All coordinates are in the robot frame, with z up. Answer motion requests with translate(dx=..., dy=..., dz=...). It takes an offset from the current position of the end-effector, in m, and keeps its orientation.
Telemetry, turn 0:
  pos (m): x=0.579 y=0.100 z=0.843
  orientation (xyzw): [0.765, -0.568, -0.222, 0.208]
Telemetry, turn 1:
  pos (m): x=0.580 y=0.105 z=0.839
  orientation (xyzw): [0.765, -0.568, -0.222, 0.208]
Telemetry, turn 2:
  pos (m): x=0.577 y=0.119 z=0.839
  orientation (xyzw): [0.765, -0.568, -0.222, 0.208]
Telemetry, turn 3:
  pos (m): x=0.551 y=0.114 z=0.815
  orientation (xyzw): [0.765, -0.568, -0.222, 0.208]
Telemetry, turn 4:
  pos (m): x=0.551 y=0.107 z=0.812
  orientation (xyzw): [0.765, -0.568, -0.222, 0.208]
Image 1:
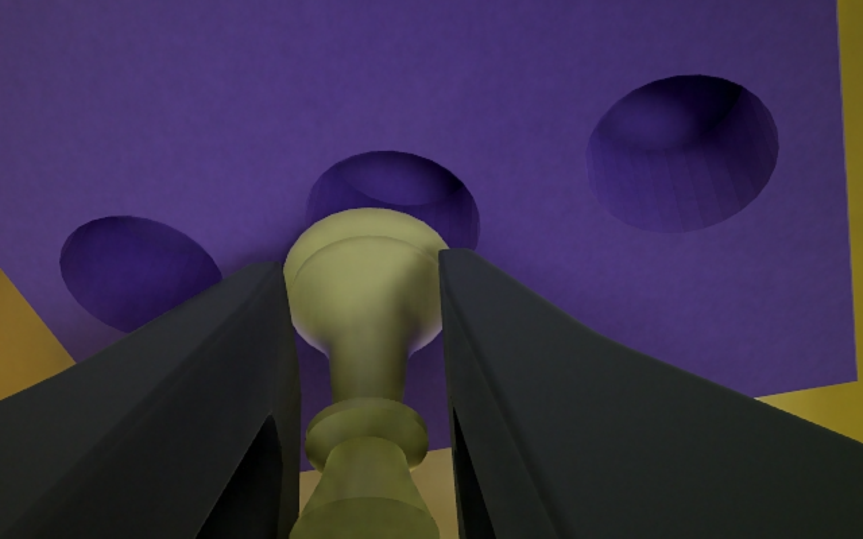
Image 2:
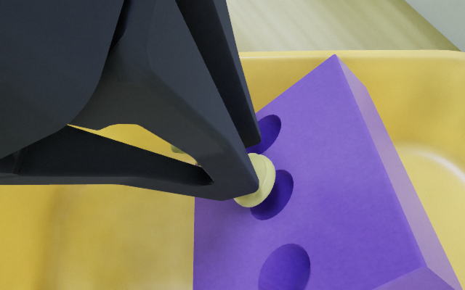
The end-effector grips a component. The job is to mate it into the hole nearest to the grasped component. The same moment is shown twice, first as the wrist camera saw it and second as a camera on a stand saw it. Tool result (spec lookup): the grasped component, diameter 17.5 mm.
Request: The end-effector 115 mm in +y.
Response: translate(dx=0.000, dy=0.115, dz=0.000)
